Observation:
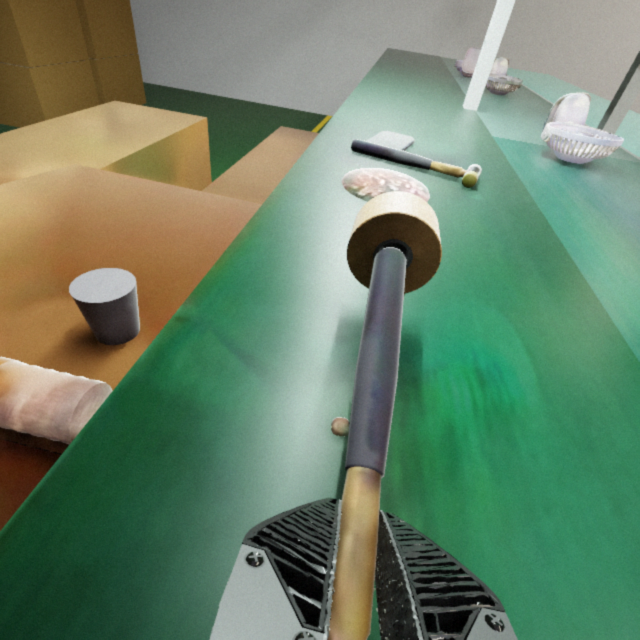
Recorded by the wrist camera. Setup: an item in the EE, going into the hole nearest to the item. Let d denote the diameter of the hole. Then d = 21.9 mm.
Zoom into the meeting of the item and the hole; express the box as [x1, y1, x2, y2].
[320, 210, 480, 370]
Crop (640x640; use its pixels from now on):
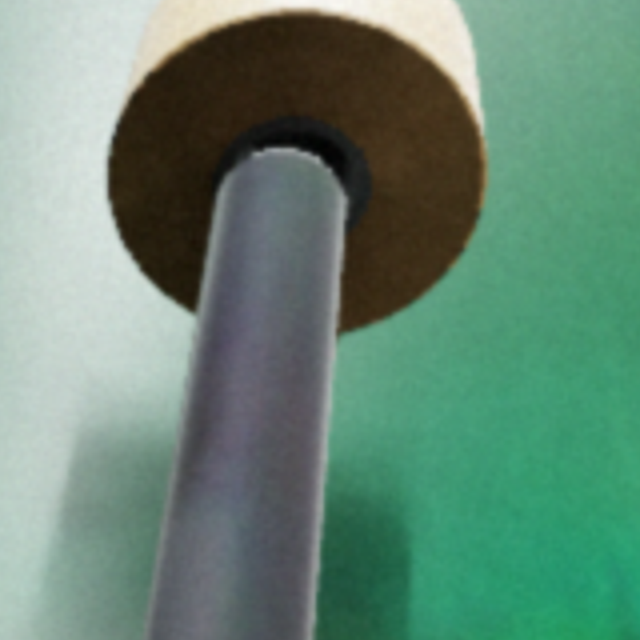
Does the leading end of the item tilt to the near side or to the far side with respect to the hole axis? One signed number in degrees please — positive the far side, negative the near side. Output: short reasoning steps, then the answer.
If it were straight, the item would be seen about 29° from end-on
It's seen about 37° from end-on
Its rear end leans 37 - 29 = 8° to the far side, so its leading end points to the near side
Answer: -8
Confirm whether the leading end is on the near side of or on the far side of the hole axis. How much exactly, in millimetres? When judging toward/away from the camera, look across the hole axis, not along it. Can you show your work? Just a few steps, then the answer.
Leading end at (282, 190), hole at (291, 188)
Gap along the axis ≈ 7.6 mm
Pushed straight in, it lands at (284, 168)
Its miss has a component of 18.8 px to the near side
Scale that way ≈ 5.15 px/mm
Offset = 18.8 / 5.15 = 3.7 mm
Answer: 3.7 mm to the near side
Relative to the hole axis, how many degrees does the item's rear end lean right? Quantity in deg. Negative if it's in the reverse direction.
-1
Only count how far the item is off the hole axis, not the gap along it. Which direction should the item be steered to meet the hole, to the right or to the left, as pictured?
It should be steered to the right.
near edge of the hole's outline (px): (296, 129)
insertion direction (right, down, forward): [0.19, -0.62, 0.76]
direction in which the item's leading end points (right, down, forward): [0.20, -0.72, 0.66]
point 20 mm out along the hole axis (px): (286, 248)
